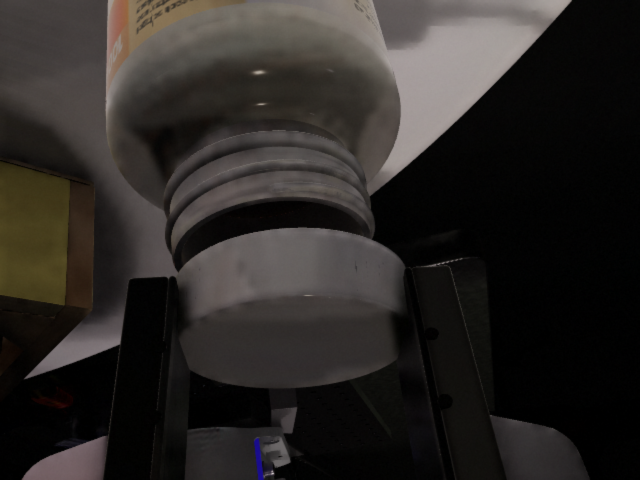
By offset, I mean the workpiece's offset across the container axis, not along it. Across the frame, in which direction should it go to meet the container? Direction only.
left
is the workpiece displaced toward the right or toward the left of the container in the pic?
toward the right
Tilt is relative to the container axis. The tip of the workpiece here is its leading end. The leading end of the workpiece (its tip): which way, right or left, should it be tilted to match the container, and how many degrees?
Left, 4.7°
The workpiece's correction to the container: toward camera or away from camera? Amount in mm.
Toward camera, 2.4 mm.
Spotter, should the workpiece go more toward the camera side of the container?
Yes
